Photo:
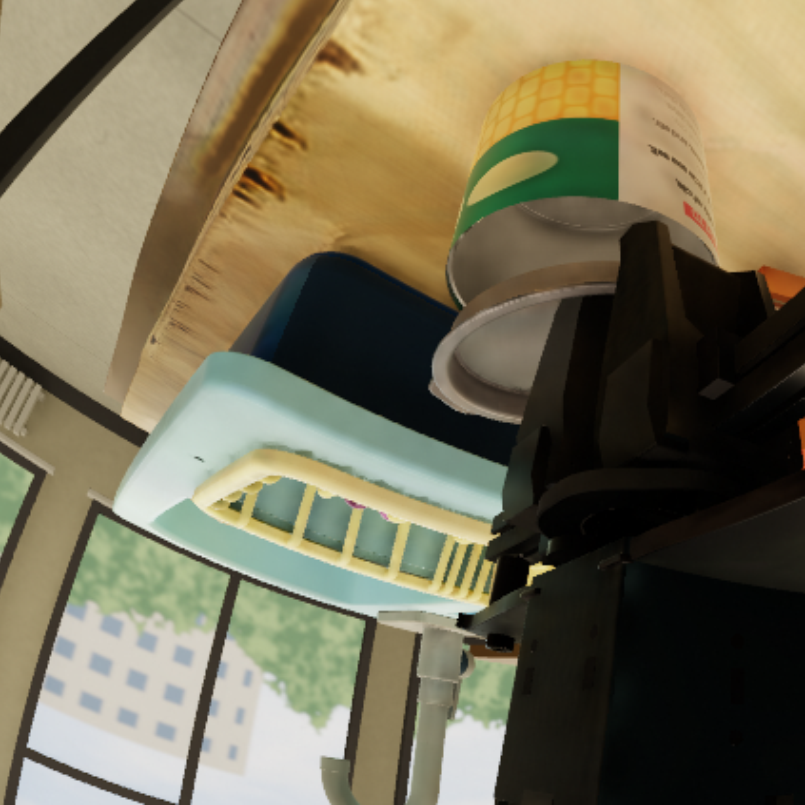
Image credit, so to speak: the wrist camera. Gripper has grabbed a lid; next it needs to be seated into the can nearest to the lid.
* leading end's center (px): (578, 334)
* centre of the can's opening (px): (583, 287)
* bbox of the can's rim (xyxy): [452, 195, 714, 355]
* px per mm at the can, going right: 4.2
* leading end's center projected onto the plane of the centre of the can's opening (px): (581, 290)
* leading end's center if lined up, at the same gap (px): (580, 332)

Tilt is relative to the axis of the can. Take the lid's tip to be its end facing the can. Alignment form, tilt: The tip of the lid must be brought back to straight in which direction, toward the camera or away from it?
The tip must be brought back 3° away from the camera.

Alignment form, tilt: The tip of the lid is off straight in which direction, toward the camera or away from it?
The tip is off straight by 3° toward the camera.

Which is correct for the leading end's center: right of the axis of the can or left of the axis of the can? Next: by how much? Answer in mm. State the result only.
left, 0.5 mm

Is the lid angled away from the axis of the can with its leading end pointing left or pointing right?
left

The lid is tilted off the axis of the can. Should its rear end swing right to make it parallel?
no
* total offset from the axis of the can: 1.1 mm
